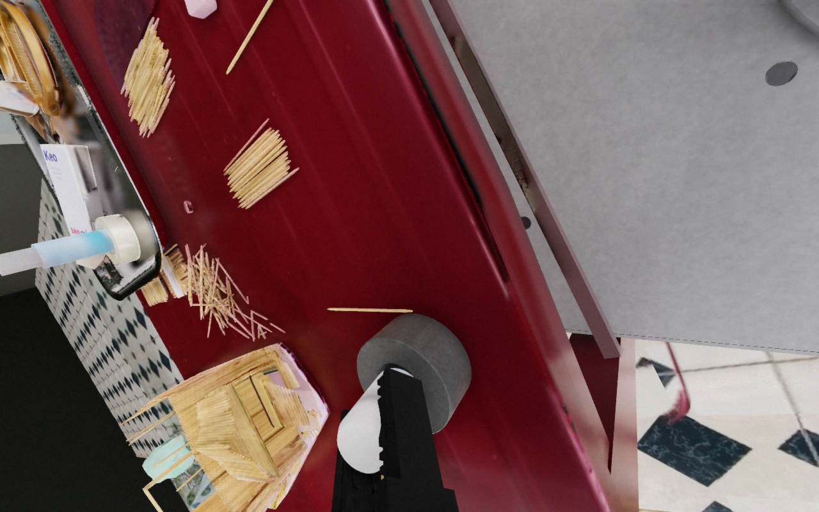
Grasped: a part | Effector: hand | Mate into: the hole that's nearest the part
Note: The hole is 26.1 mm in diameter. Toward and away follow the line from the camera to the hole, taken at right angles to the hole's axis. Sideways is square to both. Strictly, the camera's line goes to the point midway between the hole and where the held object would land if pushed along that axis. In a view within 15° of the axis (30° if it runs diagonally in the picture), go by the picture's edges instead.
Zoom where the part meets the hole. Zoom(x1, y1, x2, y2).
zoom(290, 300, 490, 500)
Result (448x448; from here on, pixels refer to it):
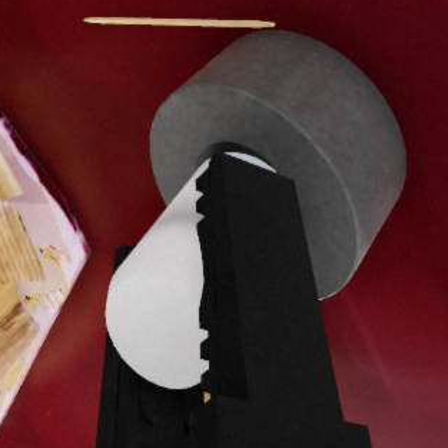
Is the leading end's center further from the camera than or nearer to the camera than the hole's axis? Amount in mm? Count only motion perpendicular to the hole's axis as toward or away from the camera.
9.3 mm nearer
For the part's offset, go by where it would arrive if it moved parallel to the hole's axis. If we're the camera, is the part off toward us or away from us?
toward us
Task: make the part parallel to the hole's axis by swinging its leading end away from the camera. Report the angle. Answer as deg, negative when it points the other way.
-12.0
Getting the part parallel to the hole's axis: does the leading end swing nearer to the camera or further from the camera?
nearer
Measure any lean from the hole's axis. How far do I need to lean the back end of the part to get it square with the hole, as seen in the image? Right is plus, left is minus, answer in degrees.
-3.9°
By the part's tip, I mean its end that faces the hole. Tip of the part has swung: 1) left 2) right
1
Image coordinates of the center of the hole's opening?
(245, 196)
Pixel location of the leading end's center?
(243, 207)
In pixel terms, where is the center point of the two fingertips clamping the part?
(201, 218)
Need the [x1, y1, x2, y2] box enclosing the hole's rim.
[195, 141, 298, 250]
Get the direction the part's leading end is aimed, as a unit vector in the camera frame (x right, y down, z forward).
[0.37, -0.21, 0.91]
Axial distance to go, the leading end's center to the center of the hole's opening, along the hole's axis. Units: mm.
9.0 mm
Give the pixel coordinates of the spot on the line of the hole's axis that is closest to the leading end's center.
(220, 225)
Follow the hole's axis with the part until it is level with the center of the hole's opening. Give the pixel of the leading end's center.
(268, 178)
